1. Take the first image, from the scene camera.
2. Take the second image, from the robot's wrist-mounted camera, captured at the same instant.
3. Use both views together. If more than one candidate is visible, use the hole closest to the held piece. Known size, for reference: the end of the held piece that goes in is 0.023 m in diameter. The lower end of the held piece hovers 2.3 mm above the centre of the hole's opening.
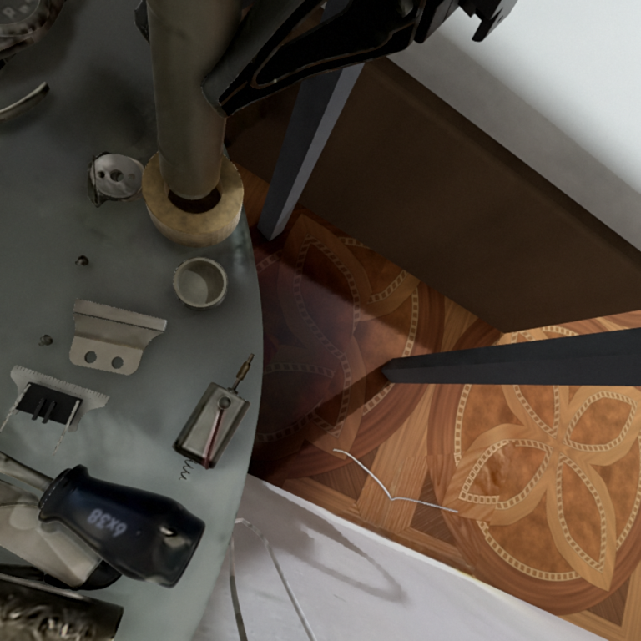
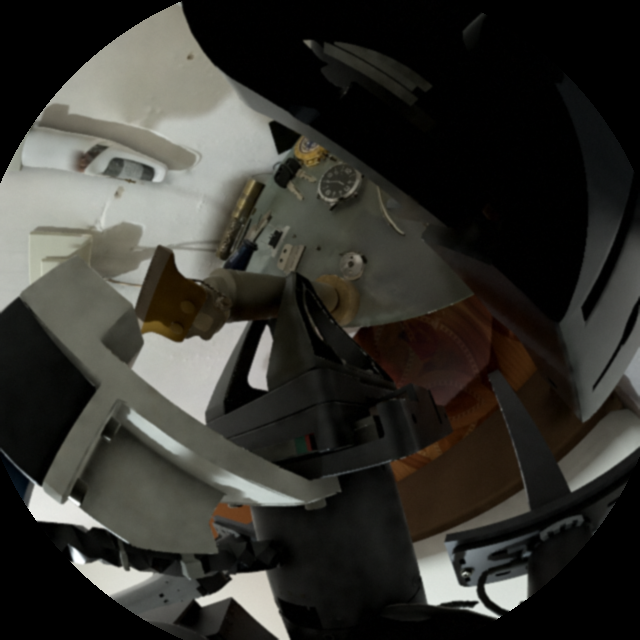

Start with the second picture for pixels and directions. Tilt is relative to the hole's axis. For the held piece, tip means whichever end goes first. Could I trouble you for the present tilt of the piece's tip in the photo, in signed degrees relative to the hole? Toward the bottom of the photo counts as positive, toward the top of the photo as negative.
-4°

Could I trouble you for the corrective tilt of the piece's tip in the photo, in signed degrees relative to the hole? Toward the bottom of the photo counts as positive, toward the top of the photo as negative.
+4°

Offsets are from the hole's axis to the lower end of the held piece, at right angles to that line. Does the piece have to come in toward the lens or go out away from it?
out

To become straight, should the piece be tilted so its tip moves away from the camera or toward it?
It should be tilted so its tip moves toward the camera.

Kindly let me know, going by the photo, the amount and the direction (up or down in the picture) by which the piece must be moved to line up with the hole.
Down, 1 mm

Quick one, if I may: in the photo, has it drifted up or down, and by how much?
Up, 1 mm
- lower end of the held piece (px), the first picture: [190, 180]
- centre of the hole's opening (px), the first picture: [194, 186]
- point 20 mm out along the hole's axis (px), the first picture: [191, 162]
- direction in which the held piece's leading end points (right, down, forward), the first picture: [-0.31, 0.28, 0.91]
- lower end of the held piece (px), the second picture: [327, 298]
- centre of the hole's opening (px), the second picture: [326, 300]
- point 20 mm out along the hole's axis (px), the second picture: [311, 297]
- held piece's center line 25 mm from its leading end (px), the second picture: [311, 297]
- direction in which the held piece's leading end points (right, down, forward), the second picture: [0.45, -0.07, 0.89]
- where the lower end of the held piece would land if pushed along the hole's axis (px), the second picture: [328, 298]
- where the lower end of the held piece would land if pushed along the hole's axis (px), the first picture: [190, 182]
